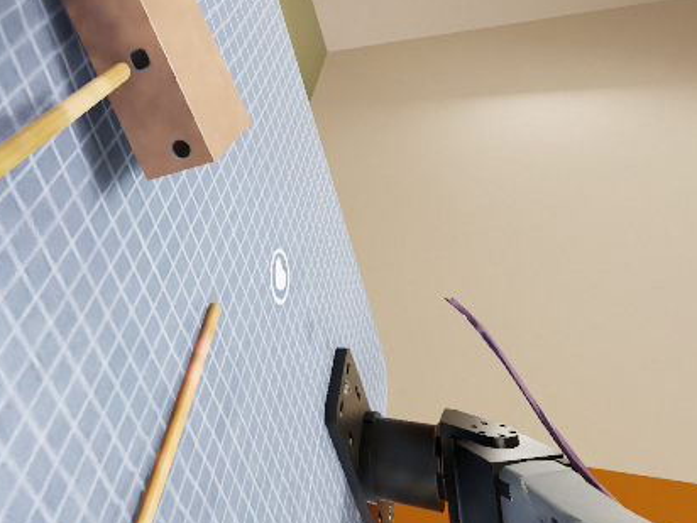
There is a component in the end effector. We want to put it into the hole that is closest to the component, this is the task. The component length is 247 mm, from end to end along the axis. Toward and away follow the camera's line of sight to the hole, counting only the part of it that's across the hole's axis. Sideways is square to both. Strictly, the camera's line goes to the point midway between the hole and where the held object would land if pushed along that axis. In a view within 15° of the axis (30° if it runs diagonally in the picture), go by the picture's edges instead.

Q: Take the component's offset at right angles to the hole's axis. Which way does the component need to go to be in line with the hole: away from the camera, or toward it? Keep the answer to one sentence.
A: It needs to go toward the camera.

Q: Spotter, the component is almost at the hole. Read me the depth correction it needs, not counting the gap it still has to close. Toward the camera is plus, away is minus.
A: +2.0 mm

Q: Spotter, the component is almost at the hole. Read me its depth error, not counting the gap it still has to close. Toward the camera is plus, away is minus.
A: -2.0 mm

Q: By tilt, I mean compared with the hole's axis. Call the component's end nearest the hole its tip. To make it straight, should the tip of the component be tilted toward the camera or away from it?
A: The tip should be tilted 9.7° toward the camera.

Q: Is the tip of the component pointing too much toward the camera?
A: No

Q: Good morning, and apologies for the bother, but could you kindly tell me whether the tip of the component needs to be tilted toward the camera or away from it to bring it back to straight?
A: Toward
